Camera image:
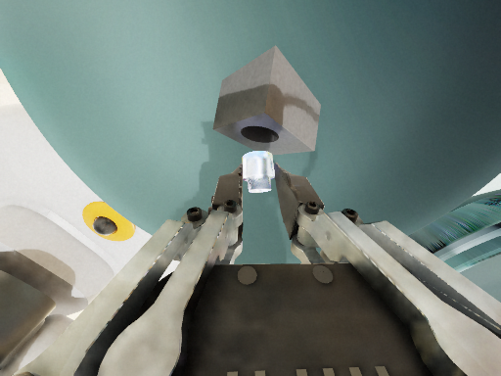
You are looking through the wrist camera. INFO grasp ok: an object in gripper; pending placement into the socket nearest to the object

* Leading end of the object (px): [257, 155]
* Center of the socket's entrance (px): [259, 135]
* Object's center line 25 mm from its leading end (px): [259, 189]
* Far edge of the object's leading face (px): [256, 160]
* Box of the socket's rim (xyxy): [240, 126, 278, 142]
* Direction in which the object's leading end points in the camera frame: [-0.07, -0.98, 0.19]
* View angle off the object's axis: 68 degrees
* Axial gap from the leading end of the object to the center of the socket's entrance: 14.2 mm
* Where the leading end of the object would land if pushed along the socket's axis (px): [260, 137]

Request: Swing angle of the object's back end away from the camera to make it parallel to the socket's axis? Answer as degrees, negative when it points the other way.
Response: 6

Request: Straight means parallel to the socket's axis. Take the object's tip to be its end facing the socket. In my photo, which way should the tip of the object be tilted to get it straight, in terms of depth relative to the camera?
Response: Toward the camera

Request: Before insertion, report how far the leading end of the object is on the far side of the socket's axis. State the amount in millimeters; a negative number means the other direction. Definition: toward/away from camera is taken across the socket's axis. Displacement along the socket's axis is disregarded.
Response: 3.1

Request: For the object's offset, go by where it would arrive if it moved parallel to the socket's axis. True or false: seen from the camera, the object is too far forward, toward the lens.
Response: False

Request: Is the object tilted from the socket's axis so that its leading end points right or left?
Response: Left

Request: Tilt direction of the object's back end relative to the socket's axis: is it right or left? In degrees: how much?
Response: Right, 13 degrees
